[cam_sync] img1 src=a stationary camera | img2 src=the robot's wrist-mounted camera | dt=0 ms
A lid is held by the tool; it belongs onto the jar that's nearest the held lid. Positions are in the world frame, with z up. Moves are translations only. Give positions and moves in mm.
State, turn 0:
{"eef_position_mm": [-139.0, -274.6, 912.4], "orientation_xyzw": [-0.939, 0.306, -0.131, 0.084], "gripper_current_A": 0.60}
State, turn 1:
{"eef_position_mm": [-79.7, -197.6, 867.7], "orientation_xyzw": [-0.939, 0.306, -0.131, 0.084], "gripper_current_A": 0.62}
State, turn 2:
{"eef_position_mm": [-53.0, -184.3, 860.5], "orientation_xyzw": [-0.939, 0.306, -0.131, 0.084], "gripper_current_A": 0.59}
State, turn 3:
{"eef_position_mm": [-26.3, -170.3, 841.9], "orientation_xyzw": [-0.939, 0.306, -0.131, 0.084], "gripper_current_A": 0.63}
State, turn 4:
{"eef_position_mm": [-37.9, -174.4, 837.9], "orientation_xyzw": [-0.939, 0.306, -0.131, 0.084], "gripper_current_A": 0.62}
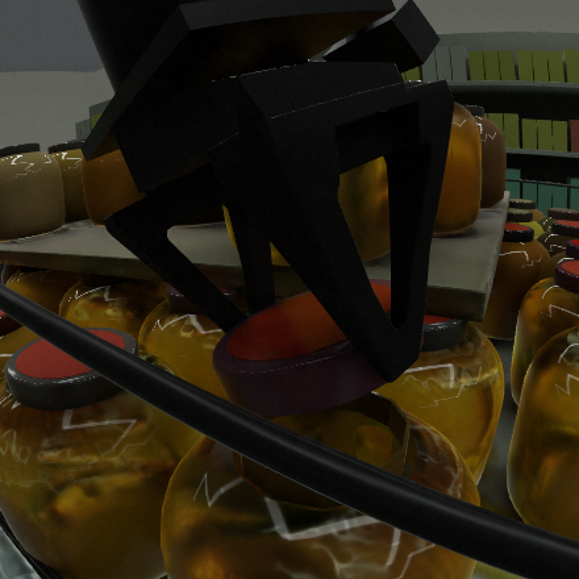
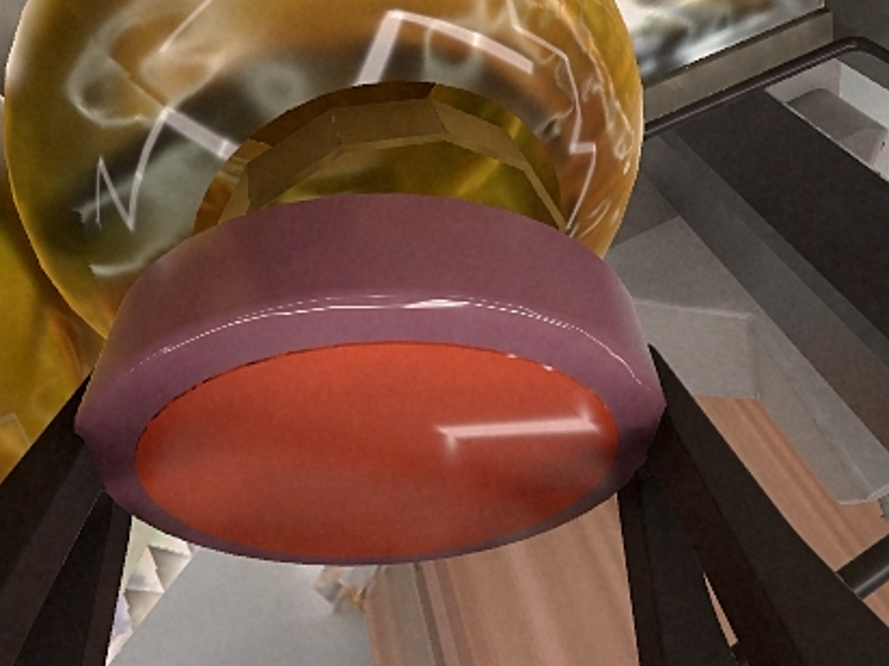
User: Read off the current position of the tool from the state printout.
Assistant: [-37.9, -174.4, 837.9]
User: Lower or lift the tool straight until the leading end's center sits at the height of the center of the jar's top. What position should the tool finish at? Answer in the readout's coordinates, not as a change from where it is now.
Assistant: [-37.9, -174.4, 815.2]
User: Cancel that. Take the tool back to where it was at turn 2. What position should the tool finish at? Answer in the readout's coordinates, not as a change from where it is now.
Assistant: [-53.0, -184.3, 860.5]
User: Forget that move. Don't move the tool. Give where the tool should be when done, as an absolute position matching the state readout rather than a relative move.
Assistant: [-37.9, -174.4, 837.9]
